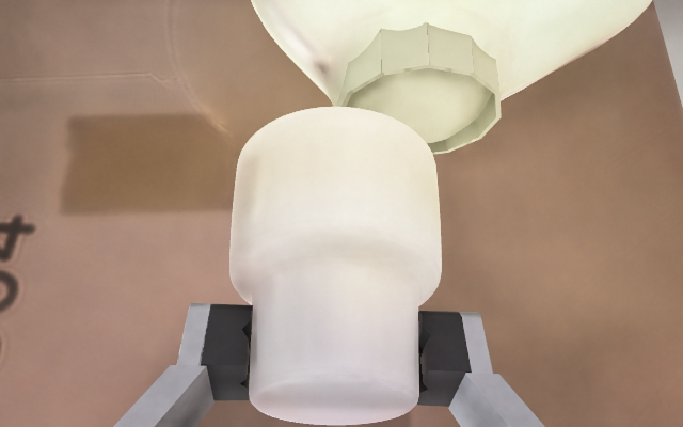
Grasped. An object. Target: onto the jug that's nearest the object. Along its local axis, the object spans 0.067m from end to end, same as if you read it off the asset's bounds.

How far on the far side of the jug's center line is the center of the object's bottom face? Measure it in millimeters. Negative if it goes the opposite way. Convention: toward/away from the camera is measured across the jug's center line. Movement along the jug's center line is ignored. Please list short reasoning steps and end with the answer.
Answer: Leading end at [336, 173], jug at [418, 117]
Gap along the axis ≈ 22.2 mm
Pushed straight on, it lands at [337, 110]
Its miss has a component of 9.0 px to the near side
Scale that way ≈ 1.78 px/mm
Offset = 9.0 / 1.78 = 5.1 mm
Answer: -5.1
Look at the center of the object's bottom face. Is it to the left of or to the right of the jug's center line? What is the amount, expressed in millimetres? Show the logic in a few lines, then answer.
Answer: Leading end at [336, 173], jug at [418, 117]
Gap along the axis ≈ 22.2 mm
Pushed straight on, it lands at [337, 110]
Its miss has a component of 80.7 px left
Scale that way ≈ 3.2 px/mm
Offset = 80.7 / 3.2 = 25.2 mm
Answer: Left, 25.2 mm
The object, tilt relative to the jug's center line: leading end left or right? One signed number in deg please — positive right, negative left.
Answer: -1
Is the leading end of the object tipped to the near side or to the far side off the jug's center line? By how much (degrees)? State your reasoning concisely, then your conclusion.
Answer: If it were straight, the object would be seen about 63° from end-on
It's seen about 52° from end-on
Its rear end leans 63 - 52 = 11° to the near side, so its leading end points to the far side
Answer: Far side, 11°
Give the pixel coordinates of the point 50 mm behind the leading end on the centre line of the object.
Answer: [334, 334]
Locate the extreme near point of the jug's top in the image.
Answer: [424, 65]
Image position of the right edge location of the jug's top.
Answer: [501, 114]
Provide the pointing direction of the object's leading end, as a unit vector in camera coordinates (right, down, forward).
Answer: [0.01, -0.83, 0.56]
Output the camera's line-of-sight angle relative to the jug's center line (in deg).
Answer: 57°
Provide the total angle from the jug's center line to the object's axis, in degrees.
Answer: 11°
